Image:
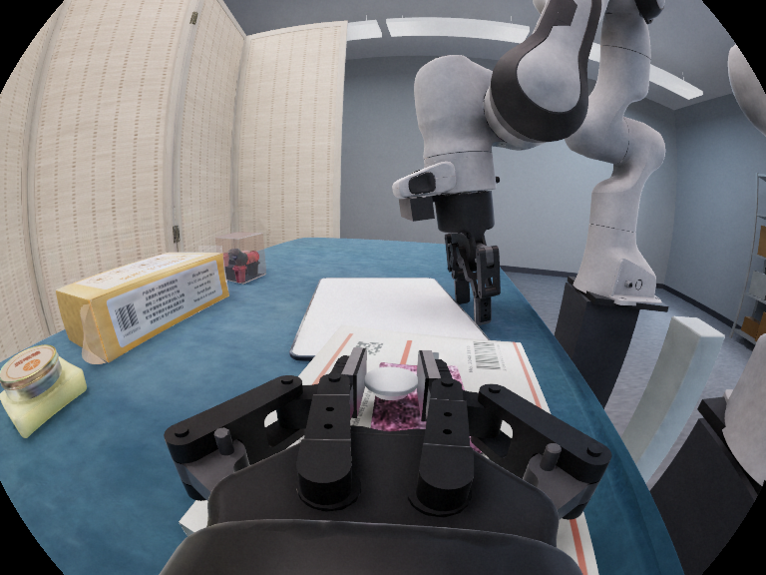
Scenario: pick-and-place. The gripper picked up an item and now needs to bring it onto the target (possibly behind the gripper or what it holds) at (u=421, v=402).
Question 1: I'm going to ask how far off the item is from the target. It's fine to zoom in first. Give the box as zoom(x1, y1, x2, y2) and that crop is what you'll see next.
zoom(270, 250, 590, 570)
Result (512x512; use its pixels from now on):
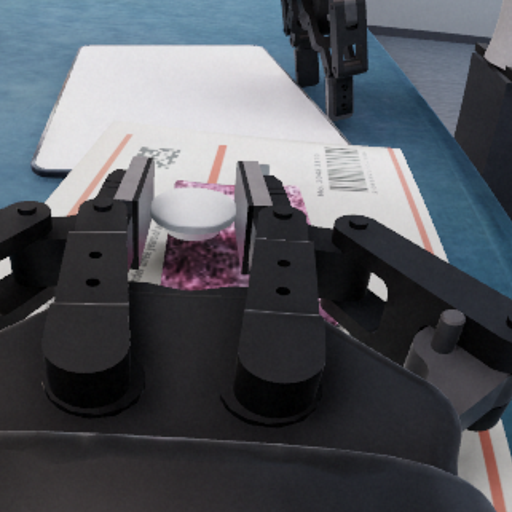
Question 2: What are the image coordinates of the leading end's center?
(192, 226)
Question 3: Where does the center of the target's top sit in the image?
(242, 244)
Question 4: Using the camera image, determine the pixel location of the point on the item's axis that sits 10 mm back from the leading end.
(193, 200)
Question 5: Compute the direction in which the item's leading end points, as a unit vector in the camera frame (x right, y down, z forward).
[-0.03, 0.99, 0.16]
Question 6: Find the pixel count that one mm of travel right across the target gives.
2.8
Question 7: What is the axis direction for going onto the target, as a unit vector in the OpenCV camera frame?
[-0.03, 0.96, 0.29]
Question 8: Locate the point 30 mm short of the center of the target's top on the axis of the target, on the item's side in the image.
(250, 174)
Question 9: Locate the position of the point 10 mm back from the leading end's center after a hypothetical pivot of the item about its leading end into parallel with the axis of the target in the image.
(193, 202)
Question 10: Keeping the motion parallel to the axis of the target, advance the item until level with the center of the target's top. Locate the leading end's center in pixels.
(191, 251)
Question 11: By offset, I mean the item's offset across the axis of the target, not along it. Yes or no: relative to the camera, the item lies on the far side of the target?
No
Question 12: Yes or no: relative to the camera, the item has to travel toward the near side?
No
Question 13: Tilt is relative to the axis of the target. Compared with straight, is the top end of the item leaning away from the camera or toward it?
Away
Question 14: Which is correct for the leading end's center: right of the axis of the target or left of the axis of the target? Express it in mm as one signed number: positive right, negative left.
-17.8
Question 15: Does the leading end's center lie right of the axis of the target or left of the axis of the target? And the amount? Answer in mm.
17.8 mm left
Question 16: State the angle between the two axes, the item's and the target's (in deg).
8.1
